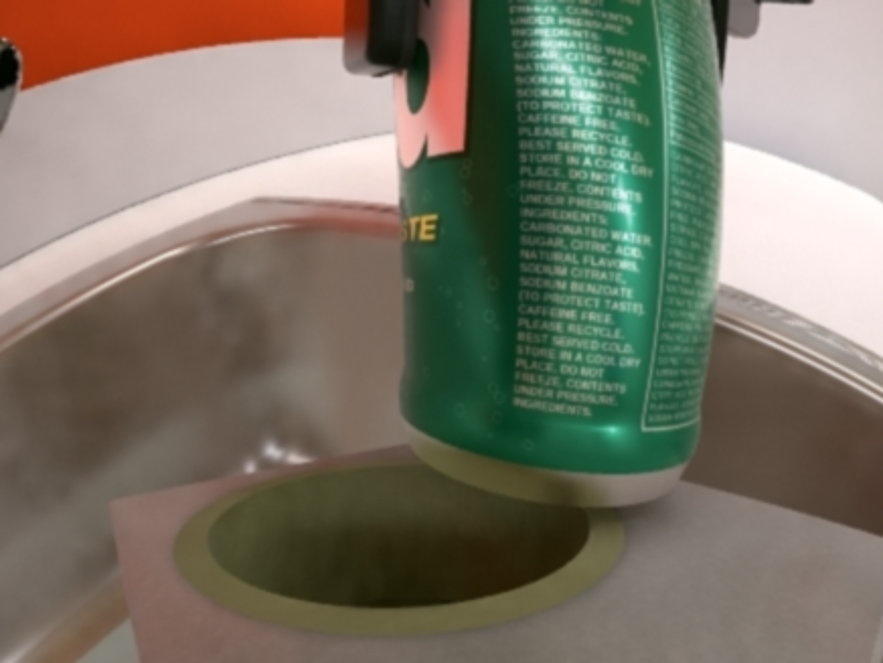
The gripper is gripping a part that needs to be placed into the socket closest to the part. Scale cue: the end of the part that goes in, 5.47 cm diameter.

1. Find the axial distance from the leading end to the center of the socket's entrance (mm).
7

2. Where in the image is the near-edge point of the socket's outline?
[353, 607]

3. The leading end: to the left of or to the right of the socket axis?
Right

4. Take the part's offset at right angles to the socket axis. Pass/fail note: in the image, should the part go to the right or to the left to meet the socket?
To the left

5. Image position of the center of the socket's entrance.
[397, 512]

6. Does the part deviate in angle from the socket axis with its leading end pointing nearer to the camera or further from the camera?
Further

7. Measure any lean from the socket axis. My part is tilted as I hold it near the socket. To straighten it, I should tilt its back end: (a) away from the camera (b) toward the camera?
a

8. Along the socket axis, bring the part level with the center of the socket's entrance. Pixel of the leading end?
[543, 482]

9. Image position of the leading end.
[545, 444]

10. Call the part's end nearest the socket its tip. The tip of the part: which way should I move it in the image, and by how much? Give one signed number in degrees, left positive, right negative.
-5°

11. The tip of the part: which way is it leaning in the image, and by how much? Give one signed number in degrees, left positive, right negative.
5°

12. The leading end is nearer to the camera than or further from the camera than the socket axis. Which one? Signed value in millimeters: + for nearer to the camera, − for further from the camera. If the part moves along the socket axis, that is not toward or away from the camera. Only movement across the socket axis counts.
-17

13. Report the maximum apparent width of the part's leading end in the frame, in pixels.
276

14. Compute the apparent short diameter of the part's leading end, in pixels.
98

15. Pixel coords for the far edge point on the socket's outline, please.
[419, 465]

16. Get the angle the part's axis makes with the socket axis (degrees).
9
